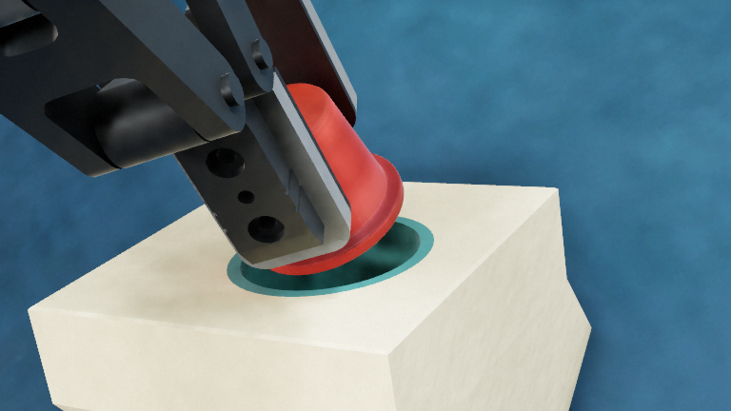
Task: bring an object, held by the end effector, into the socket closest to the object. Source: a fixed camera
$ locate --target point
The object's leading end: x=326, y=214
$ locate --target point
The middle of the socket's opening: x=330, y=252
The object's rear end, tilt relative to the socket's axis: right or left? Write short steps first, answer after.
Leading end at x=326, y=214
10 mm back along its center line: x=307, y=179
If it were straight, that would be at x=319, y=168
The difference has a component of 12.7 px left
At about 5.01 px/mm, that's 12.7 / 5.01 = 2.5 mm
Its rear end leans asin(2.5 / 10) = 14° that way, so its leading end points right
Answer: Left
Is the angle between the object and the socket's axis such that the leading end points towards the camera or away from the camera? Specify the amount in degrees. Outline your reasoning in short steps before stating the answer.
If it were straight, the object would be seen about 71° from end-on
It's seen about 53° from end-on
Its rear end leans 71 - 53 = 18° towards the camera, so its leading end points away from the camera
Answer: 18° away
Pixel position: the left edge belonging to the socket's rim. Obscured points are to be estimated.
x=239, y=267
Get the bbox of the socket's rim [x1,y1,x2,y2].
[239, 218, 420, 290]
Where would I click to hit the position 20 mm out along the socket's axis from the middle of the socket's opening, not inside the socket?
x=314, y=160
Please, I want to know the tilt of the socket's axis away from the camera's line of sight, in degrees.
69
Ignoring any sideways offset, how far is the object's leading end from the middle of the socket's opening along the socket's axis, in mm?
8.2 mm
